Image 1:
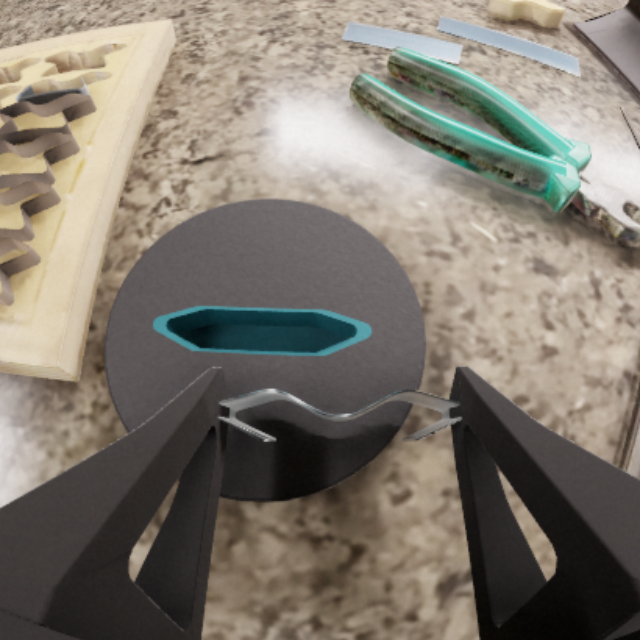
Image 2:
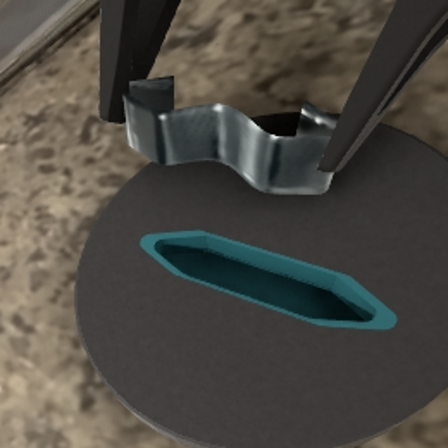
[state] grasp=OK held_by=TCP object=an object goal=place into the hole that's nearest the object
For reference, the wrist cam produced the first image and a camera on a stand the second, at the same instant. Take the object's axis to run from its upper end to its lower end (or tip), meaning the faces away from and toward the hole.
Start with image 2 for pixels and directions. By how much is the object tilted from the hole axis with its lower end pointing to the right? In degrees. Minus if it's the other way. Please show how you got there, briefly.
Lower end at (219, 160)
20 mm back along its center line: (223, 114)
If it were straight, that would be at (216, 122)
The difference has a component of 7.9 px to the right
At about 4.14 px/mm, that's 7.9 / 4.14 = 1.9 mm
Its upper end leans asin(1.9 / 20) = 5° that way, so its lower end points to the left
So: -5

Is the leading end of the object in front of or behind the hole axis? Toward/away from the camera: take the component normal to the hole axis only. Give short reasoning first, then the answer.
Image 2: lower end at (219, 160), hole at (255, 274)
Image 1: lower end at (339, 420), hole at (258, 330)
Let g be the gap along the axis, d the offset away from image 2's camera, and s the offset to the right in image 2
s ≈ -7.9 mm
In image 2 it looks 35.8 mm out along the axis: 0.37 g + 0.93 d + 0.05 s = 35.8
In image 1 it looks -31.4 mm out along the axis: 0.39 g - 0.91 d - 0.13 s = -31.4
Solving: g = 4.0 mm, d = 37.3 mm
So: Behind

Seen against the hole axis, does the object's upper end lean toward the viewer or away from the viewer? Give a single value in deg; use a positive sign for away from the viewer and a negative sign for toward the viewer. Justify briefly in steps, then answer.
Lower end at (219, 160)
20 mm back along its center line: (223, 114)
If it were straight, that would be at (216, 122)
The difference has a component of 7.1 px away from the viewer
At about 3.12 px/mm, that's 7.1 / 3.12 = 2.3 mm
Its upper end leans asin(2.3 / 20) = 7° that way, so its lower end points toward the viewer
So: 7
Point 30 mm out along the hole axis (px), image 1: (244, 287)
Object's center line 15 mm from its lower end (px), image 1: (339, 418)
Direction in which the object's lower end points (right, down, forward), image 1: [0.00, 0.41, 0.91]
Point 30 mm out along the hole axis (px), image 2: (256, 230)
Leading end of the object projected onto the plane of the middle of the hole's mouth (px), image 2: (220, 167)
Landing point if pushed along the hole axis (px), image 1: (338, 422)
